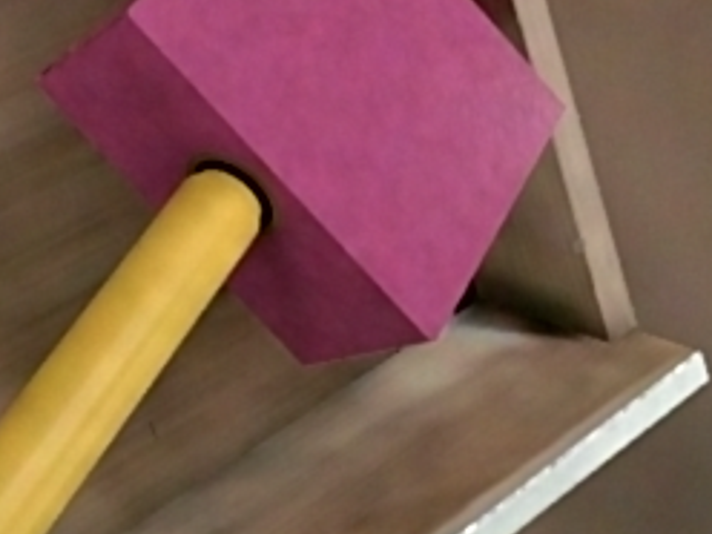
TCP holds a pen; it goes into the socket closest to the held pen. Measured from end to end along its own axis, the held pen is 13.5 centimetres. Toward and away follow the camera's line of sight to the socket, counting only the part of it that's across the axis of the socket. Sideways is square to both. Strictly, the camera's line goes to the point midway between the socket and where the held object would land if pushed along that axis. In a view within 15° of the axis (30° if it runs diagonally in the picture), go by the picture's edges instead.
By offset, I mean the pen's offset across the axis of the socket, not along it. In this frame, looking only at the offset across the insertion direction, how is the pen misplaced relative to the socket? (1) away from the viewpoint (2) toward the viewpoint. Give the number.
2
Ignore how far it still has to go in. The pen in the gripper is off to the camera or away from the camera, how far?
To the camera, 1.8 mm.
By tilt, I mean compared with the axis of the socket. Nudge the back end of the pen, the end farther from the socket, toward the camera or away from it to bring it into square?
Toward the camera
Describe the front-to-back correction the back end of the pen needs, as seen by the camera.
Leaning toward the camera
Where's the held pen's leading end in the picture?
[230, 193]
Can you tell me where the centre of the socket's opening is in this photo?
[232, 194]
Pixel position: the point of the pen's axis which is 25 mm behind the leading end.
[145, 310]
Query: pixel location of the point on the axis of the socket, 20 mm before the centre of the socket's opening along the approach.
[167, 280]
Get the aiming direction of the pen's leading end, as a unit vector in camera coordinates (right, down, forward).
[0.55, -0.65, 0.53]
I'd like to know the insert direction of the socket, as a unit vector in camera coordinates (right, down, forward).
[0.54, -0.58, 0.60]
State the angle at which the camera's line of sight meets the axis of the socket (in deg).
58
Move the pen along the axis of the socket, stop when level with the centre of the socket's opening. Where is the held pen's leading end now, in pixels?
[234, 188]
